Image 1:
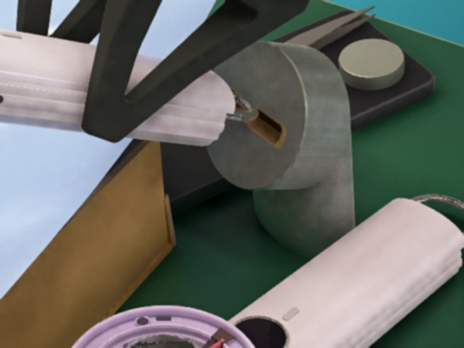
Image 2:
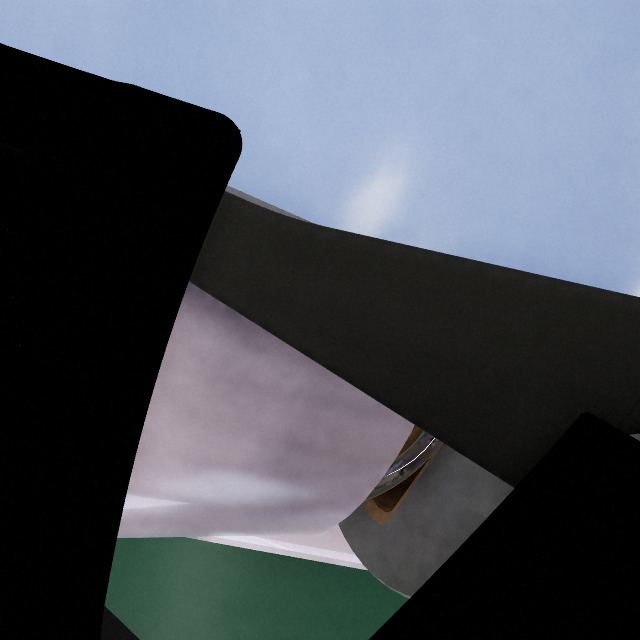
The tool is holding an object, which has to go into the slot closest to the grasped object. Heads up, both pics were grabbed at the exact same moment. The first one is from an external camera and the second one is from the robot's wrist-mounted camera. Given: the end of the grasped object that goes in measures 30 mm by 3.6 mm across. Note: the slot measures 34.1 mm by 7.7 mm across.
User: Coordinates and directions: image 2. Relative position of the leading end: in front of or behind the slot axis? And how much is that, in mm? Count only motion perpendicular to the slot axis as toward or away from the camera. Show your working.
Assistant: Image 2: leading end at [440, 435], slot at [425, 432]
Image 1: leading end at [249, 104], slot at [251, 115]
Let g be the gap along the axis, d the offset away from image 2's camera, and s the offset downward in image 2
s ≈ 0.3 mm
In image 2 it looks -2.6 mm out along the axis: 0.66 g + 0.75 d = -2.6
In image 1 it looks -4.0 mm across the axis (down is positive): 0.98 d - 0.18 s = -4.0
Solving: g = 0.6 mm, d = -4.0 mm
Answer: In front, 4.0 mm

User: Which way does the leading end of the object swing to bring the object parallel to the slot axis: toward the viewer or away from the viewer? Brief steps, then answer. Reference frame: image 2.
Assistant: If it were straight, the object would be seen about 40° from end-on
It's seen about 36° from end-on
Its rear end leans 40 - 36 = 4° toward the viewer, so its leading end points away from the viewer
Answer: Toward

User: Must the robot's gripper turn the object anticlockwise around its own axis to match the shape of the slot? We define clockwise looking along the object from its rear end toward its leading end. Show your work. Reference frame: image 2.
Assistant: Across its leading end, its midline runs from [420, 464] to [461, 405]
Matched to the slot, that would run from [419, 463] to [462, 406]
So it's rolled about 2° anticlockwise
Answer: No

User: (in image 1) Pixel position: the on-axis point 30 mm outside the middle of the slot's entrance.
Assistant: [191, 112]

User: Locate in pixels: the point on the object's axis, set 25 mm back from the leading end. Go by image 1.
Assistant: [199, 96]

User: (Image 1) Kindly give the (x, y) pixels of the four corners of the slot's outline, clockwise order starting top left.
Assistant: [227, 86], [283, 127], [276, 146], [220, 104]

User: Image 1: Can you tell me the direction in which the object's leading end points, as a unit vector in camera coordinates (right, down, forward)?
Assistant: [0.73, 0.07, 0.68]

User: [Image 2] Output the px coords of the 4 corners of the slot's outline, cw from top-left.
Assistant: [465, 341], [494, 368], [386, 518], [365, 487]

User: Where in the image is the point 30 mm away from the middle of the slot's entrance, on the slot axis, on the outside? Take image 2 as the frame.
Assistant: [289, 414]

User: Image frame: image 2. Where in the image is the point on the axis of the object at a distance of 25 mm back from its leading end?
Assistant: [338, 421]

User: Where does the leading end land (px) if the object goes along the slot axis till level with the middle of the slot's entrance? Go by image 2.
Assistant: [443, 436]

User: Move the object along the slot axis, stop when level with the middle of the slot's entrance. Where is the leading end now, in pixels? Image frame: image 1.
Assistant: [250, 104]

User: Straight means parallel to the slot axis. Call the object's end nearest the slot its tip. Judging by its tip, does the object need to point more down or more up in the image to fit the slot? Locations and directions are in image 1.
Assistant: up

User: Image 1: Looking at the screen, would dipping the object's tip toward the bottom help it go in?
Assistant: No

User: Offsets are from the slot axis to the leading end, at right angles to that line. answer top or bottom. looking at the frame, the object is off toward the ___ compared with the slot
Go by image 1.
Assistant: top

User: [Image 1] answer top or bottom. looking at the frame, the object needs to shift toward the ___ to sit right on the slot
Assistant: bottom
